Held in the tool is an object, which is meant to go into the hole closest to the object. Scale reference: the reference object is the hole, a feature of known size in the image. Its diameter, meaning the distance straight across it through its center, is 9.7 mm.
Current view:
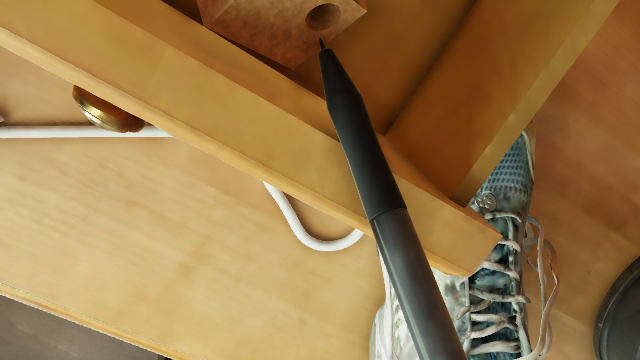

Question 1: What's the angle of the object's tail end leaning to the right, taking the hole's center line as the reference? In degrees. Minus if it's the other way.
0
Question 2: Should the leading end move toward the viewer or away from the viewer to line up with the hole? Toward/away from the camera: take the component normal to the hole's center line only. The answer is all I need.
toward
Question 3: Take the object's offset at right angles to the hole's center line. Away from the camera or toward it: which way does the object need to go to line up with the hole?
toward
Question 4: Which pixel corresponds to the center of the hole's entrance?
(323, 17)
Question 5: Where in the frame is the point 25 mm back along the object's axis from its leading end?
(351, 118)
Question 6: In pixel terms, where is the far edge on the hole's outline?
(327, 28)
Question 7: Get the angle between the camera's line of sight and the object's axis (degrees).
54°
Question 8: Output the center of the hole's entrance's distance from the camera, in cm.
14.3 cm
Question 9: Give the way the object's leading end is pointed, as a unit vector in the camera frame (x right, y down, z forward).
[-0.31, -0.87, 0.38]
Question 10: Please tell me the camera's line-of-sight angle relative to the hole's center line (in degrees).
51°
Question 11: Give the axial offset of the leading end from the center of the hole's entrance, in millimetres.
3.8 mm
